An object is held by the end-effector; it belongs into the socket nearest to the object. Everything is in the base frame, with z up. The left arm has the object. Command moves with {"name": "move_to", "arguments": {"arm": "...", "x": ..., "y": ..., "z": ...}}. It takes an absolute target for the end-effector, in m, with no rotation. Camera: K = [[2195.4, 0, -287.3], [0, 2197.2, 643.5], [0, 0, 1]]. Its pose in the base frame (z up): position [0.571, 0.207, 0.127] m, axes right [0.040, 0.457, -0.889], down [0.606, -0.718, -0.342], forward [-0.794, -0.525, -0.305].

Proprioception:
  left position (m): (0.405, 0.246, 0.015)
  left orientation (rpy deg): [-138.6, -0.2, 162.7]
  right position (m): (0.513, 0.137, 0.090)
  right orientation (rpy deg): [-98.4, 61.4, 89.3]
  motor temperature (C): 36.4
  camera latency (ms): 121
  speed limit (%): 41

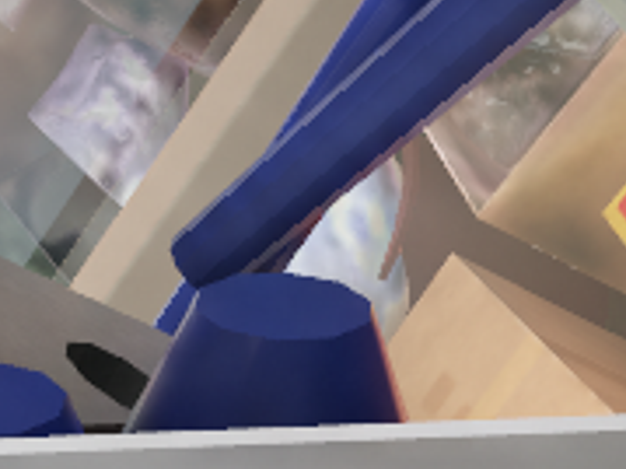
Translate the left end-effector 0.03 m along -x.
{"name": "move_to", "arguments": {"arm": "left", "x": 0.375, "y": 0.246, "z": 0.015}}
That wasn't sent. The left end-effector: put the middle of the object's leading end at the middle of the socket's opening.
{"name": "move_to", "arguments": {"arm": "left", "x": 0.410, "y": 0.233, "z": 0.017}}
